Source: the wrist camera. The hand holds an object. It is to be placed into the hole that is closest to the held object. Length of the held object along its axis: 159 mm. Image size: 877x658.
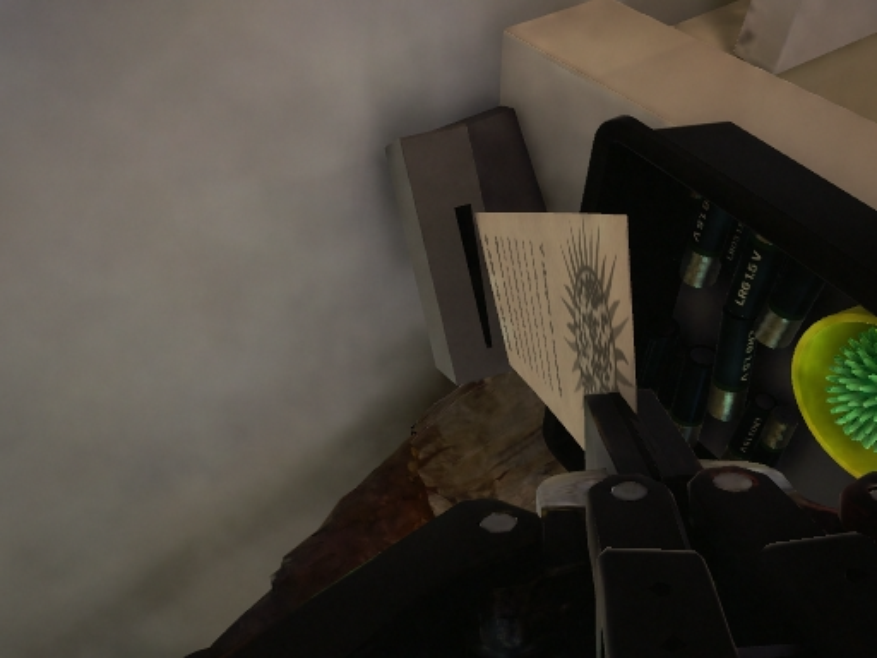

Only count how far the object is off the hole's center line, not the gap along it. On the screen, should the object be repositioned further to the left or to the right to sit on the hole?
It should be repositioned further to the right.
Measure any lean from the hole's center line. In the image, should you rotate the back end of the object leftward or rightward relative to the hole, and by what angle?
Rightward, 5°
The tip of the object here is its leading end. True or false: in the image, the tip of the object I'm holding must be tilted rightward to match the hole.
False
